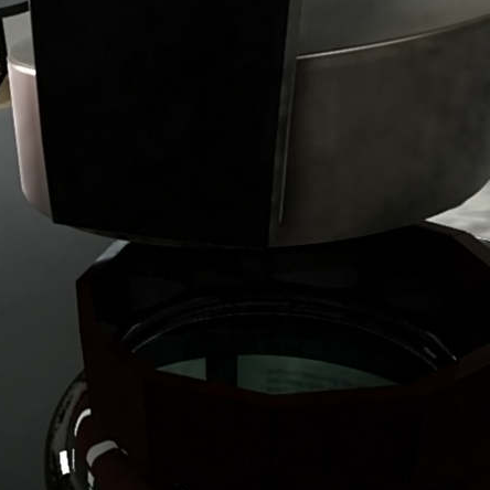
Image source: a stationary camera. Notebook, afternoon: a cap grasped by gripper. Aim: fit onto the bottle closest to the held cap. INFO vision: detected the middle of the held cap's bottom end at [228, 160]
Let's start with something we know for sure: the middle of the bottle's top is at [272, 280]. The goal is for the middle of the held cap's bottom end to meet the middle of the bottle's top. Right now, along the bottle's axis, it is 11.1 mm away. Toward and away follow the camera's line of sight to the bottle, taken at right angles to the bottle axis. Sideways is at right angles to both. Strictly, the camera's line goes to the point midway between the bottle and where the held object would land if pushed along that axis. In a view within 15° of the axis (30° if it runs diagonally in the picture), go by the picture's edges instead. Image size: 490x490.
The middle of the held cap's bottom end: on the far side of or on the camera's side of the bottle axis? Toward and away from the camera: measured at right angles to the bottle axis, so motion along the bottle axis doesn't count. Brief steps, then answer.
Leading end at [228, 160], bottle at [272, 280]
Gap along the axis ≈ 11.1 mm
Pushed straight on, it lands at [228, 235]
Its miss has a component of 45.8 px away from the camera
Scale that way ≈ 3.55 px/mm
Offset = 45.8 / 3.55 = 12.9 mm
So: Far side
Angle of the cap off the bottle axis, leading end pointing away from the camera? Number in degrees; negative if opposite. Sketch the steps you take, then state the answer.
Leading end at [228, 160]
10 mm back along its center line: [232, 82]
If it were straight, that would be at [228, 83]
The difference has a component of 0.5 px away from the camera
At about 2.15 px/mm, that's 0.5 / 2.15 = 0.2 mm
Its tail end leans asin(0.2 / 10) = 1° that way, so its leading end points towards the camera
So: -1
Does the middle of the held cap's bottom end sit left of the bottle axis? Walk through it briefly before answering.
Leading end at [228, 160], bottle at [272, 280]
Gap along the axis ≈ 11.1 mm
Pushed straight on, it lands at [228, 235]
Its miss has a component of 45.0 px left
Scale that way ≈ 8.47 px/mm
Offset = 45.0 / 8.47 = 5.3 mm
So: Yes
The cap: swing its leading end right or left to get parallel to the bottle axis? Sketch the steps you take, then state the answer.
Leading end at [228, 160]
10 mm back along its center line: [232, 82]
If it were straight, that would be at [228, 83]
The difference has a component of 4.0 px right
At about 8.87 px/mm, that's 4.0 / 8.87 = 0.5 mm
Its tail end leans asin(0.5 / 10) = 3° that way, so its leading end points left
So: Right
